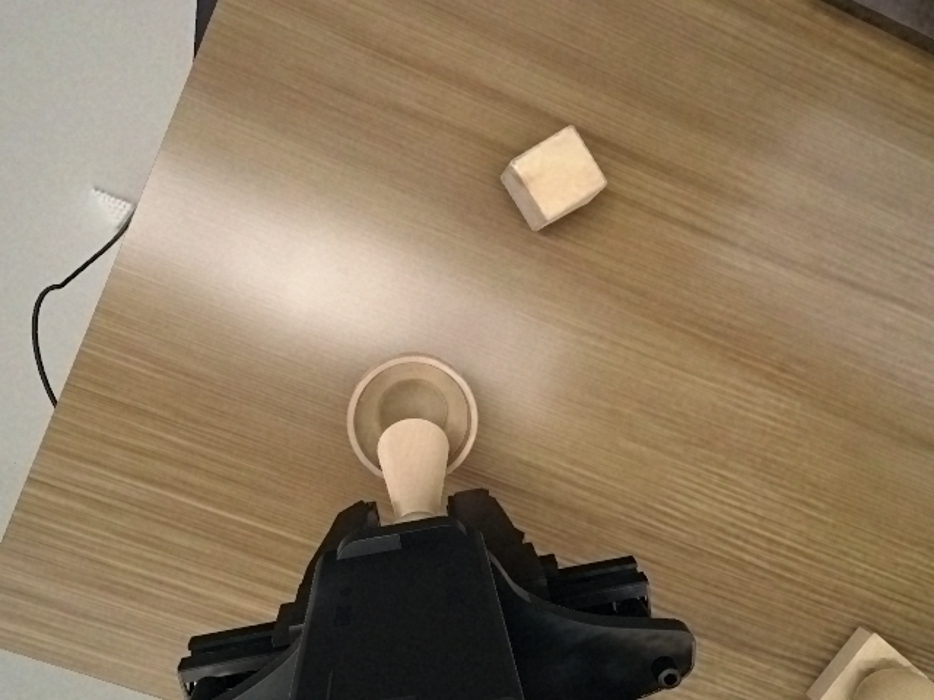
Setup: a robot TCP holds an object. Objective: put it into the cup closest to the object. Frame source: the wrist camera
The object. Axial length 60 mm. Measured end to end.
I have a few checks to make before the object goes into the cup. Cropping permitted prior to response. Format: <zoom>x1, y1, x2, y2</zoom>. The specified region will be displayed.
<zoom>340, 300, 630, 590</zoom>
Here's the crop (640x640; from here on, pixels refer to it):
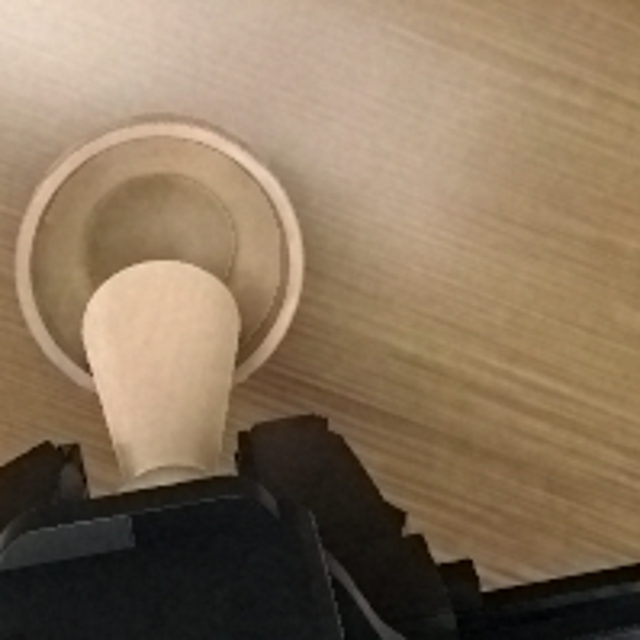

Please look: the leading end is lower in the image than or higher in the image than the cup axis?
Lower

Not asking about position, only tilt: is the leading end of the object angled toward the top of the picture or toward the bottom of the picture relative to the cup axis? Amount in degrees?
Up, 23°
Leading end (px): [161, 327]
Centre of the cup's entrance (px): [160, 265]
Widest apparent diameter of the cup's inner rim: 260 px
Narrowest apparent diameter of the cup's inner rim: 254 px
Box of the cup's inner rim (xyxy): [30, 136, 288, 393]
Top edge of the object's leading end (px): [162, 259]
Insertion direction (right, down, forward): [-0.10, -0.03, 0.99]
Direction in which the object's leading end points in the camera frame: [-0.11, -0.41, 0.90]
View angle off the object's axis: 34°

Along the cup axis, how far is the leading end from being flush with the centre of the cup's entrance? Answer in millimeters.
Can't tell exactly from nearly end-on: probably 0 to 13 mm. A look from the side would help.
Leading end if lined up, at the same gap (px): [161, 271]
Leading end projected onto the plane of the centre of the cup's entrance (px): [161, 318]
